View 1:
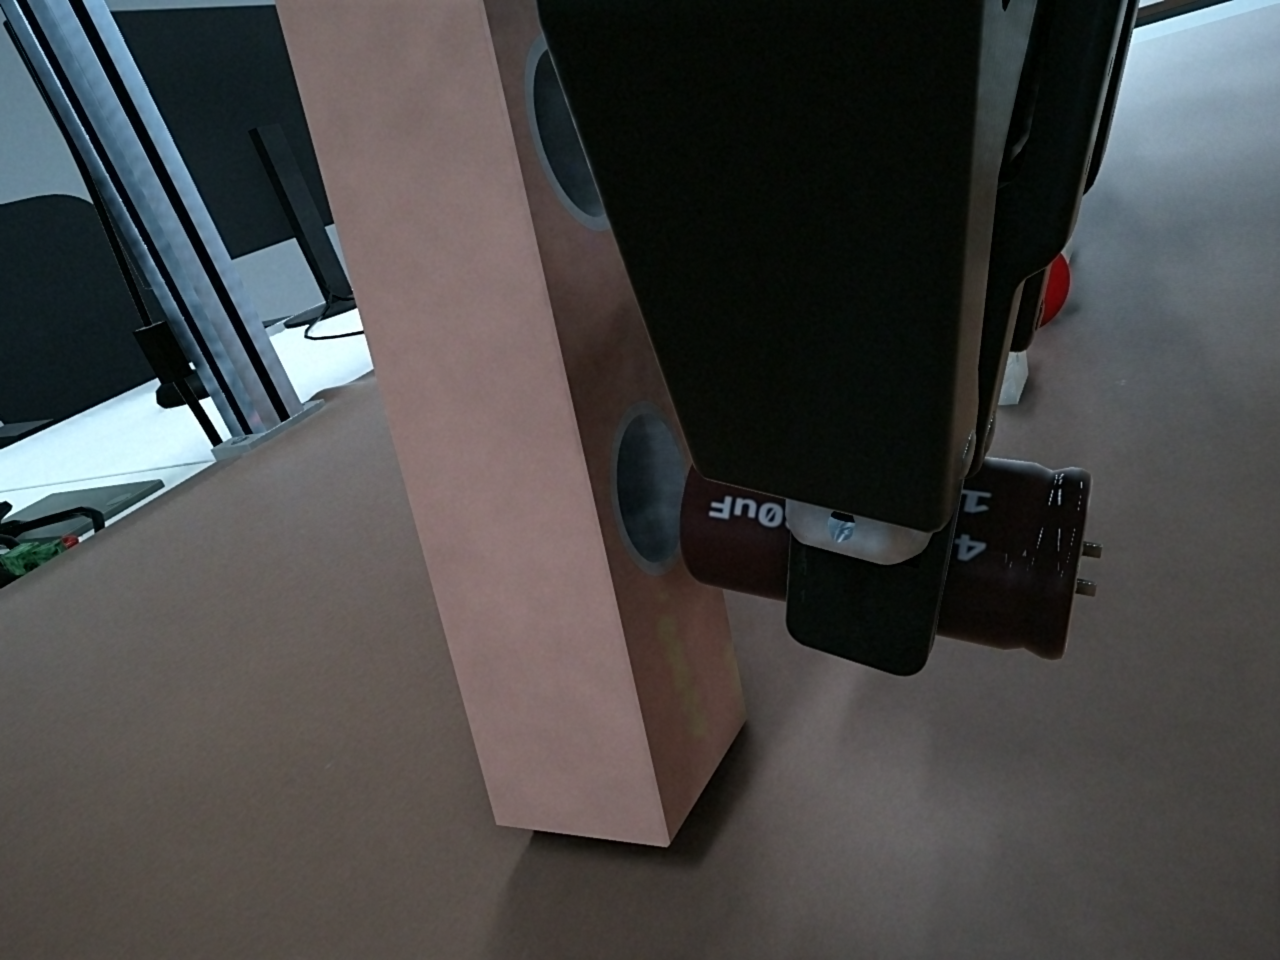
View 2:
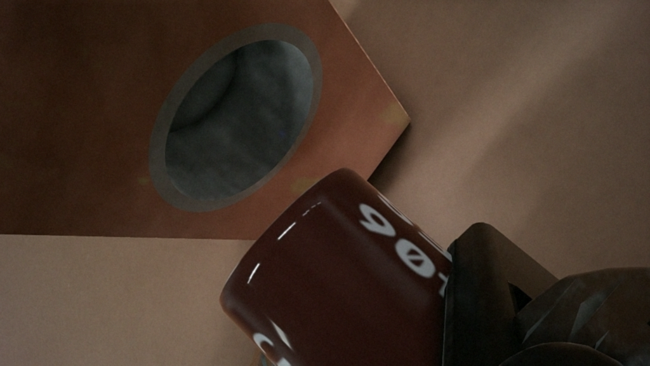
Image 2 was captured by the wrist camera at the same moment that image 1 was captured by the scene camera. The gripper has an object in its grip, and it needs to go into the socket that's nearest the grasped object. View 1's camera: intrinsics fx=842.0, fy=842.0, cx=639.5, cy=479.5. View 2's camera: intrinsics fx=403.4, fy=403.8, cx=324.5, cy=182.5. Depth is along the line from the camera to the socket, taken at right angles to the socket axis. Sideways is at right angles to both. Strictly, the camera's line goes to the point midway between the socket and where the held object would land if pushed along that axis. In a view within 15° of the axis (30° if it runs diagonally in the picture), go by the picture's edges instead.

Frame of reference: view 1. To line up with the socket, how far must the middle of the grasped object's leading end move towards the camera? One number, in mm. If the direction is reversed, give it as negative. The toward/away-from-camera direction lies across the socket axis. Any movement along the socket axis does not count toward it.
-8.7

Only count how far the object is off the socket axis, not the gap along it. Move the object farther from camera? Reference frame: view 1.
Yes

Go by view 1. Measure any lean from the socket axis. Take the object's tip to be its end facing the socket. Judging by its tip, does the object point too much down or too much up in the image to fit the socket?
up

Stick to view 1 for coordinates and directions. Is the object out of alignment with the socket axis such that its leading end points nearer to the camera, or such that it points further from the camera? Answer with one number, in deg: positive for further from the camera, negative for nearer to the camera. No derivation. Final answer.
1.3

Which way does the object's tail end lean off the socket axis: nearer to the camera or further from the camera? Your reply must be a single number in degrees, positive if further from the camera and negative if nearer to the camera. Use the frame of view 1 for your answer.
-1.3

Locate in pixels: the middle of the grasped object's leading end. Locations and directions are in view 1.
[712, 504]

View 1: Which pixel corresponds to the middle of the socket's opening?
[653, 487]

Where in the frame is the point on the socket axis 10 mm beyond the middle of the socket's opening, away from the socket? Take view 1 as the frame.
[699, 483]

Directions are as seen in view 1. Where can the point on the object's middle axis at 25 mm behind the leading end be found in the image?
[847, 527]

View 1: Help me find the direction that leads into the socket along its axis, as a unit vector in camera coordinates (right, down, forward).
[-0.88, 0.08, 0.46]

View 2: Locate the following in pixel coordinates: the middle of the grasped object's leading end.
[286, 233]

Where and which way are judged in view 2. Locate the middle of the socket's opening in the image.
[248, 127]

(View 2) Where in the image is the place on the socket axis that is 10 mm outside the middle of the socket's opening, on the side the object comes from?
[289, 161]

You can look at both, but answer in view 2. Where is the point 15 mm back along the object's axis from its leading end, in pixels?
[357, 301]

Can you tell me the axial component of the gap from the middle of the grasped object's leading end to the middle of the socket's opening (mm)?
16.0 mm

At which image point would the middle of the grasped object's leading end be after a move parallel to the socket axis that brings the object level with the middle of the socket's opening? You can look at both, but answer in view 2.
[223, 175]

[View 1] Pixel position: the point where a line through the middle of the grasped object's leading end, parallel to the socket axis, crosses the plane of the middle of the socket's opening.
[635, 510]
